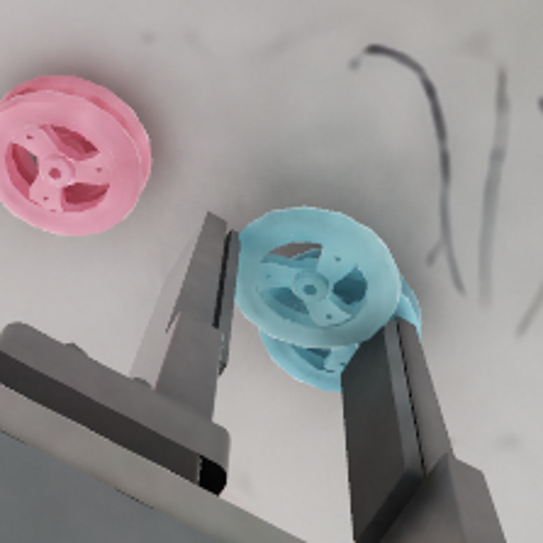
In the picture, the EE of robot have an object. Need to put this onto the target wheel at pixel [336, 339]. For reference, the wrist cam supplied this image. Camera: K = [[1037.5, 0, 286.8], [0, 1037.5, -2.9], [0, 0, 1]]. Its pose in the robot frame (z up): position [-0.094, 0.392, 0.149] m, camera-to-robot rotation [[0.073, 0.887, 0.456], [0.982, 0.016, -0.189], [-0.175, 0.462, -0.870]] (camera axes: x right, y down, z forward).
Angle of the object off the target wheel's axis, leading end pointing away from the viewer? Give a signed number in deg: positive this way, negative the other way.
0

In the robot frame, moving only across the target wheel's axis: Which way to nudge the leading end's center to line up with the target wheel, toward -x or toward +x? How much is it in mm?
+x, 17.7 mm

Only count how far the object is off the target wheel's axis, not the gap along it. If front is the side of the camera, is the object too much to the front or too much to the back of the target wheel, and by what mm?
Too much to the front, 16.8 mm.

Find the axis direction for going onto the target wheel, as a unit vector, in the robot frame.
[0.00, 0.00, -1.00]

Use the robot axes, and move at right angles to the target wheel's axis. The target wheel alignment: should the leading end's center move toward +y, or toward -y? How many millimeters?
+y, 2.8 mm

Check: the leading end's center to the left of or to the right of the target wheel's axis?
left

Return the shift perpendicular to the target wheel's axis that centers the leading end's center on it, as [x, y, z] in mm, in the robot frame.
[17.7, 2.8, 0.0]

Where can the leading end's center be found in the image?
(314, 270)

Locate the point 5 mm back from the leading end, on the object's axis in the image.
(310, 290)

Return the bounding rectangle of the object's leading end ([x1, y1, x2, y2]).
[231, 202, 399, 332]

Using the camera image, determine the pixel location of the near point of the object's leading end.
(326, 204)

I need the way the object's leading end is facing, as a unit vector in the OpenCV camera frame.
[0.17, -0.47, 0.87]

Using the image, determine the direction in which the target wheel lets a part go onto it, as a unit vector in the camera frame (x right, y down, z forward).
[0.18, -0.46, 0.87]

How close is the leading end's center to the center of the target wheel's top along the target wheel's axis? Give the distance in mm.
1.4 mm

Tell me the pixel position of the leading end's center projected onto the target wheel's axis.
(335, 345)

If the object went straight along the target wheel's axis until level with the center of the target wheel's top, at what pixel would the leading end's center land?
(315, 264)
